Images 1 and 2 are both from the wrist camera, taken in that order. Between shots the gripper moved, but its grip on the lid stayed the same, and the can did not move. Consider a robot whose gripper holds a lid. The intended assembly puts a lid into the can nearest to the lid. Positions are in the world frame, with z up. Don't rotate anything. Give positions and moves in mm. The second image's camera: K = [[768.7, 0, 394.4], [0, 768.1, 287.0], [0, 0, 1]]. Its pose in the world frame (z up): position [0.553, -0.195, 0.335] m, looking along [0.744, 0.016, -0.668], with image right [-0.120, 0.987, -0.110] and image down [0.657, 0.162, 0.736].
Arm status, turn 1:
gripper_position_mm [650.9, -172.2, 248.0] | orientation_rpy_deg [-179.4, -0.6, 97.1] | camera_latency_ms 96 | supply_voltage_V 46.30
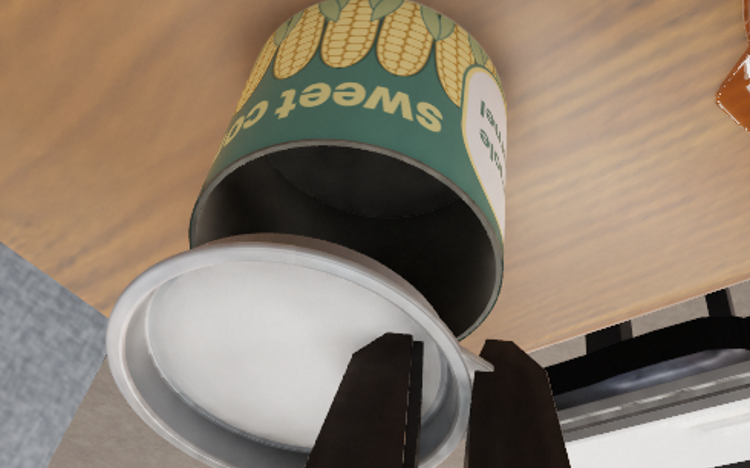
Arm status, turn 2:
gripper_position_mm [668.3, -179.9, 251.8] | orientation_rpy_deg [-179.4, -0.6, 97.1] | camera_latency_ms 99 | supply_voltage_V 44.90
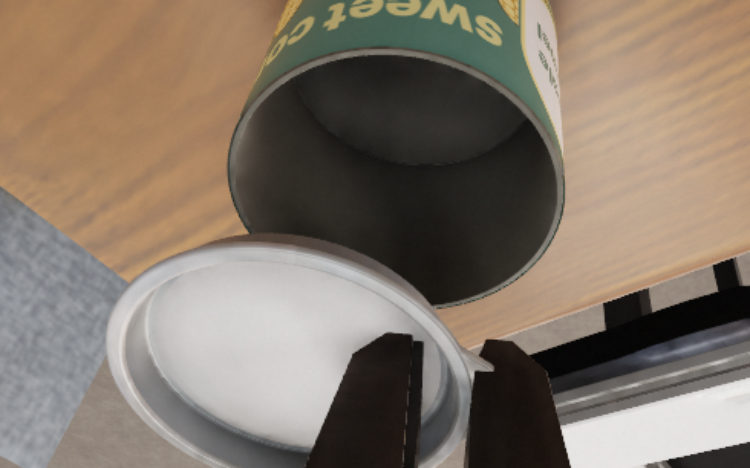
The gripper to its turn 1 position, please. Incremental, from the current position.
[-17.4, 7.7, -3.8]
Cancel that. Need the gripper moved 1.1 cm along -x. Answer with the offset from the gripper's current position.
[-11.0, 0.0, 0.0]
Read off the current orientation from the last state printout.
[-179.4, -0.6, 97.1]
